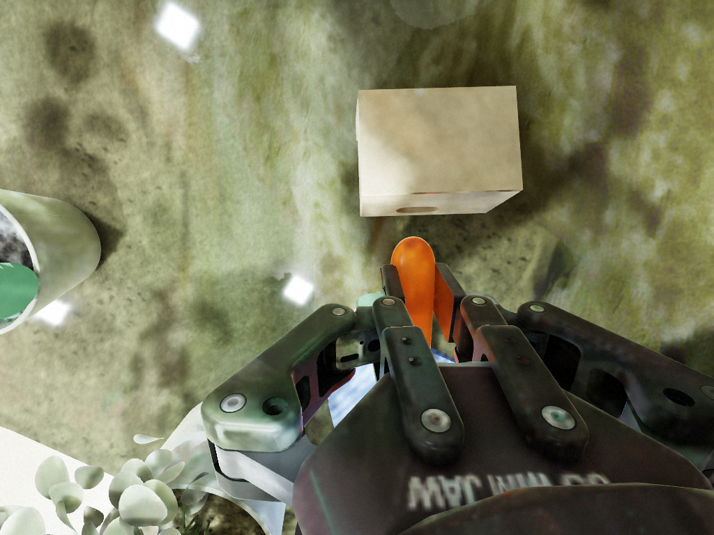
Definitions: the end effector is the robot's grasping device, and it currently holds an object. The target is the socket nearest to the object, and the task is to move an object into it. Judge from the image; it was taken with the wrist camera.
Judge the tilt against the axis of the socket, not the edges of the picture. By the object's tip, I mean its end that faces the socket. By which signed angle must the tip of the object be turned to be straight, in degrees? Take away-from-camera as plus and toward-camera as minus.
+5.1°
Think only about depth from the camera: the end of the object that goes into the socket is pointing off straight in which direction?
Toward the camera
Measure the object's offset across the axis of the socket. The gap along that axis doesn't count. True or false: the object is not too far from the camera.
True
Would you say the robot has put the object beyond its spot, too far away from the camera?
No
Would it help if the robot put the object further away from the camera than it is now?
Yes
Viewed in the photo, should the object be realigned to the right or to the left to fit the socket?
Right
